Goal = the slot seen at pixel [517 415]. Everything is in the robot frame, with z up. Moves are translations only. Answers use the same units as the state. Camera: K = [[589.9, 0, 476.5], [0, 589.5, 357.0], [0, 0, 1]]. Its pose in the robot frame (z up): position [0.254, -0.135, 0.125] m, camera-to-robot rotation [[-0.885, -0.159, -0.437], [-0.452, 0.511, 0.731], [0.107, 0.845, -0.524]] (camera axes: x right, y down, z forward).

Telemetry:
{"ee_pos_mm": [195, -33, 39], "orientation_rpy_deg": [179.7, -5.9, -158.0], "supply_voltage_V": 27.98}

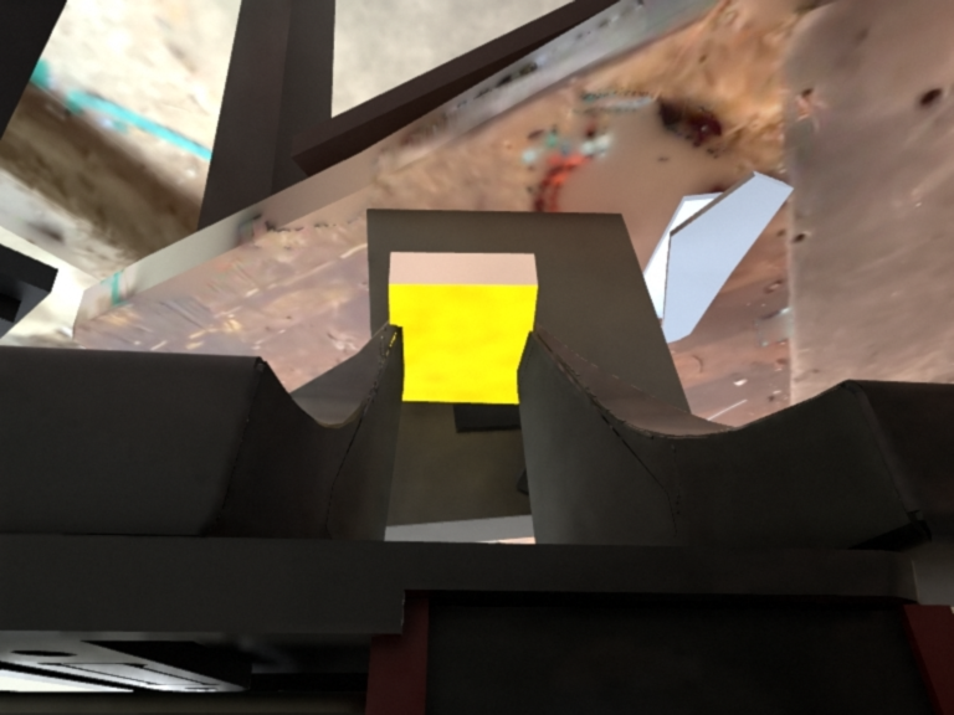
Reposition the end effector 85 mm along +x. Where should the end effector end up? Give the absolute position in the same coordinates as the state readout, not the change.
[280, -33, 39]

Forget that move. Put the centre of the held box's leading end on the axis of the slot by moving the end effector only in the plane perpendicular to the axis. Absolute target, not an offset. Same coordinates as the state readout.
[177, -39, 44]
